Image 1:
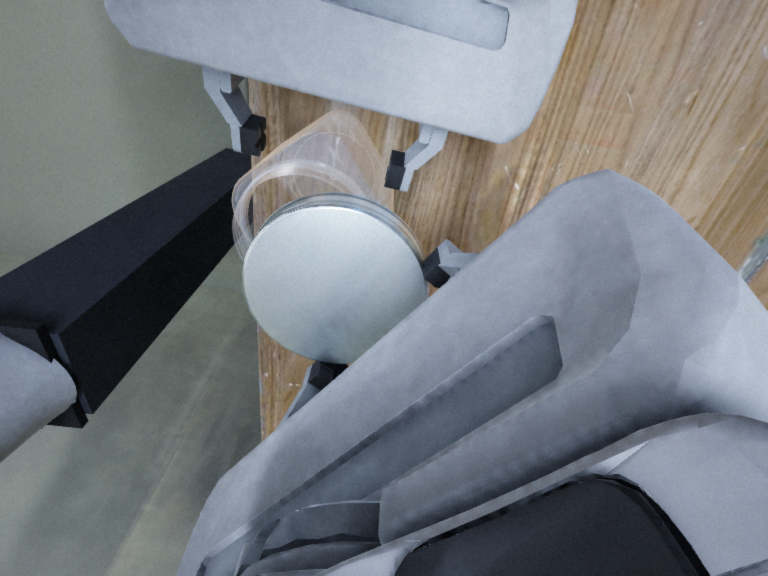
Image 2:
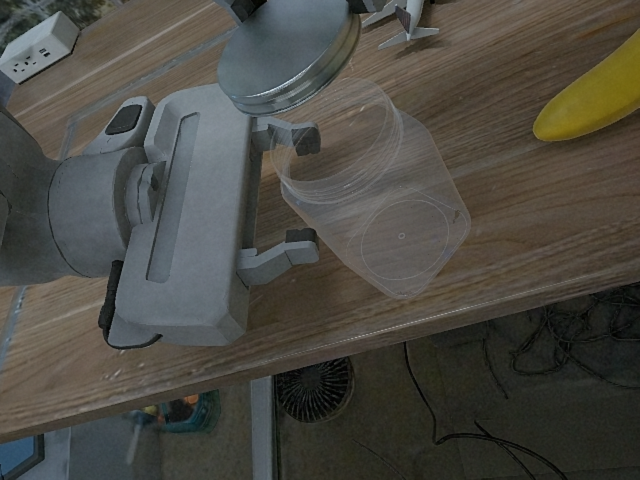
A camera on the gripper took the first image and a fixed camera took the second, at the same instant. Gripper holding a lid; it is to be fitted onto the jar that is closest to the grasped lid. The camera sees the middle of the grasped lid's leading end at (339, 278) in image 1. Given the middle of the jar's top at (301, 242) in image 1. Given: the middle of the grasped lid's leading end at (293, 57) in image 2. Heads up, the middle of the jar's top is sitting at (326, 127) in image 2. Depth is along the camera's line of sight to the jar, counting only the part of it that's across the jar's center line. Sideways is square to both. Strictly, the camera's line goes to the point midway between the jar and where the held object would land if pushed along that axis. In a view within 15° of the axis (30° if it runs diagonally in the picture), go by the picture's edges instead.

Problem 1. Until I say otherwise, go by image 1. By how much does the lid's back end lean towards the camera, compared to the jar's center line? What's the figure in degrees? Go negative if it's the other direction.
1.3

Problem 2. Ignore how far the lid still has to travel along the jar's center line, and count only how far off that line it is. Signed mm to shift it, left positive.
23.8 mm

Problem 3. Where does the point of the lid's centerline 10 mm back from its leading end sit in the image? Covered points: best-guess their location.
(336, 289)

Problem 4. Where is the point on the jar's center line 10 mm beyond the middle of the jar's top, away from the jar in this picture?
(298, 250)

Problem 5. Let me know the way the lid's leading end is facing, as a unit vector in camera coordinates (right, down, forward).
[0.02, -0.52, 0.85]

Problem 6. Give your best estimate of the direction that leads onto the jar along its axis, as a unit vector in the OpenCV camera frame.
[0.02, -0.54, 0.84]

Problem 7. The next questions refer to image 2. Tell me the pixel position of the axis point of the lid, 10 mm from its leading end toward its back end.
(283, 43)

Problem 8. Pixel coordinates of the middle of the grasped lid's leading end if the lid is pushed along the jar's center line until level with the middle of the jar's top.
(321, 99)

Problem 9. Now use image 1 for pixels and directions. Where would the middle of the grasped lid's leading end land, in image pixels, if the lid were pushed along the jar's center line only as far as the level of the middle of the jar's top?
(346, 246)

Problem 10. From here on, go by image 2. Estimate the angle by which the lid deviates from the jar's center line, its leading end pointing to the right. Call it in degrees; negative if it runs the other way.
1.3
